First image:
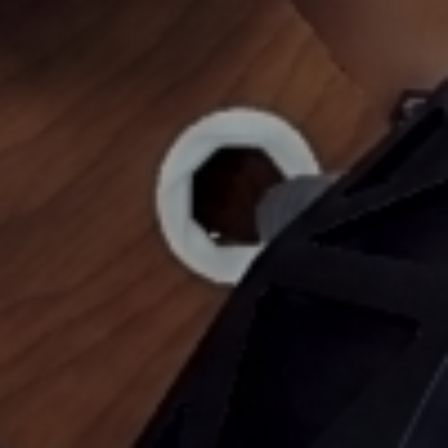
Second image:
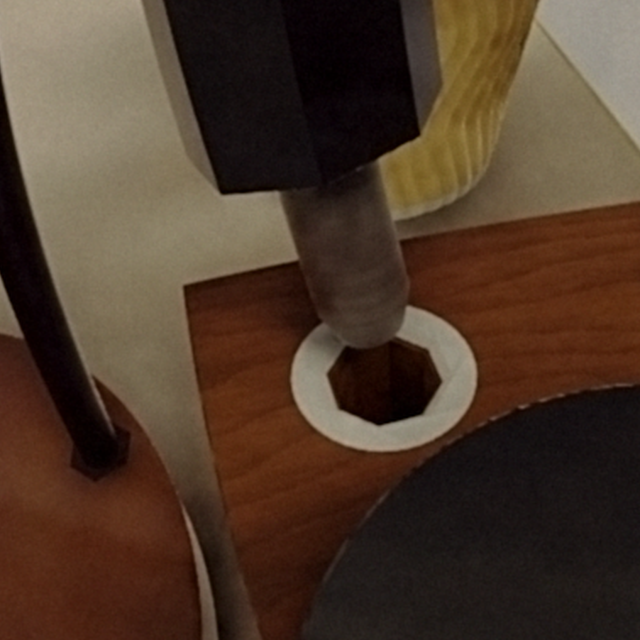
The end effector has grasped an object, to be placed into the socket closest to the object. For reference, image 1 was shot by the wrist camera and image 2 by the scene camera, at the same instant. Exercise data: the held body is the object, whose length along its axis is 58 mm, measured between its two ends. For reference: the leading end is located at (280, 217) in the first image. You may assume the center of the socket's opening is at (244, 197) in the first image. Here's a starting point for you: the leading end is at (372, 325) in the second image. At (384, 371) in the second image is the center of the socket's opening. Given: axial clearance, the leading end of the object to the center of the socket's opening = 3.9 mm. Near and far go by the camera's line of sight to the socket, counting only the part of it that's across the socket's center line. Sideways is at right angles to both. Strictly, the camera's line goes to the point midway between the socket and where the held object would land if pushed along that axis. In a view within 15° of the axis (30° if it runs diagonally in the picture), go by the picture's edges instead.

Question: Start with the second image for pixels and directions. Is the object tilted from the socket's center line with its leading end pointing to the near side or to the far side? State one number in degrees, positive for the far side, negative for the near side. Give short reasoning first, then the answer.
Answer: If it were straight, the object would be seen about 44° from end-on
It's seen about 50° from end-on
Its back end leans 50 - 44 = 6° to the far side, so its leading end points to the near side
Answer: -6

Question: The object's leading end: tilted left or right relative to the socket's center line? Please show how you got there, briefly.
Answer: Leading end at (372, 325)
30 mm back along its center line: (300, 59)
If it were straight, that would be at (379, 66)
The difference has a component of 80.8 px left
At about 11.76 px/mm, that's 80.8 / 11.76 = 6.9 mm
Its back end leans asin(6.9 / 30) = 13° that way, so its leading end points right
Answer: right

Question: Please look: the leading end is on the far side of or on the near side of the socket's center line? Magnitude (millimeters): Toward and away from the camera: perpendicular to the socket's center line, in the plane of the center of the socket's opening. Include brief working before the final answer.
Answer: The second image: leading end at (372, 325), socket at (384, 371)
The first image: leading end at (280, 217), socket at (244, 197)
Let g be the gap along the axis, d the offset away from the second image's camera, and s the offset to the right in the second image
s ≈ -1.2 mm
In the second image it looks 4.9 mm out along the axis: 0.65 g + 0.76 d + 0.01 s = 4.9
In the first image it looks 1.8 mm across the axis (down is positive): 0.81 d + 0.59 s = 1.8
Solving: g = 3.9 mm, d = 3.1 mm
Answer: far side, 3.1 mm
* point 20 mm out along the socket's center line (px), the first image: (333, 207)
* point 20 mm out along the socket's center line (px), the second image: (384, 223)
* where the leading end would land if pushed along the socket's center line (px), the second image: (372, 350)
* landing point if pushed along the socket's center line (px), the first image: (264, 214)

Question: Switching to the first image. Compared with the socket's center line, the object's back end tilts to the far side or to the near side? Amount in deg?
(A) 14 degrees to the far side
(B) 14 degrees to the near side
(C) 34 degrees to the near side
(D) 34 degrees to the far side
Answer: A

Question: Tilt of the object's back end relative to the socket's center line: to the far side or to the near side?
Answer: far side
